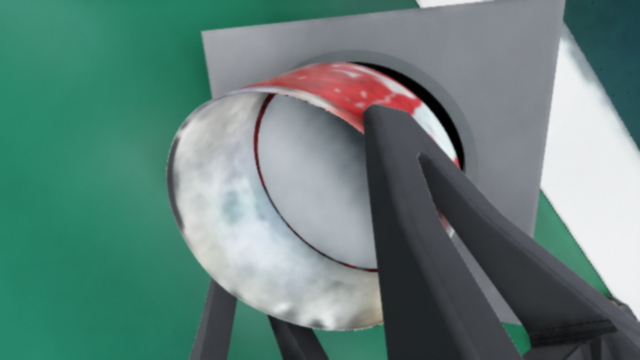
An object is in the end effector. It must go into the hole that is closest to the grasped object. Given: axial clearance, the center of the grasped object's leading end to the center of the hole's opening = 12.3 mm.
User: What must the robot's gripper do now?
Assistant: Tilt the object's back end 13° right and 8° up in the image, pivoting on its leading end. Move the object 1.8 mm down in the image. Then push it straight in.
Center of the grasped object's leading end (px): (344, 177)
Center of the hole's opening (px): (351, 171)
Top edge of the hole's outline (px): (355, 59)
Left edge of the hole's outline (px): (256, 161)
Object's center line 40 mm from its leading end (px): (278, 234)
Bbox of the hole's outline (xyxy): [256, 62, 464, 262]
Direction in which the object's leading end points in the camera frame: [0.52, -0.42, 0.74]
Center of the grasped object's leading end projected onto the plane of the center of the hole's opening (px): (352, 167)
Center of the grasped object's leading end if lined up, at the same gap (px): (343, 181)
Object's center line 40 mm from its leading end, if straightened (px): (306, 224)
